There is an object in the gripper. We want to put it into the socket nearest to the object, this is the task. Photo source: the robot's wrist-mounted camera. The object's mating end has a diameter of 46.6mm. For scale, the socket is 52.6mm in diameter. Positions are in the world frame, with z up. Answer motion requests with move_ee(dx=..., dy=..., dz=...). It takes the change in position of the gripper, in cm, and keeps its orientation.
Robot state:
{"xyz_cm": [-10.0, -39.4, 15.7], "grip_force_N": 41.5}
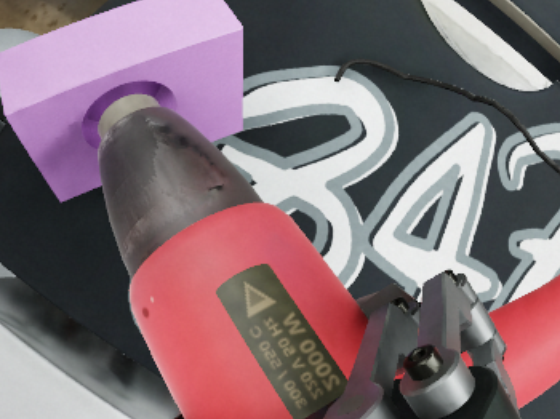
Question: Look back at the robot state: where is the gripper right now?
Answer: [-10.0, -39.4, 15.7]
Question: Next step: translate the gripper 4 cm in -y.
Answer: move_ee(dx=0.0, dy=-4.0, dz=0.0)
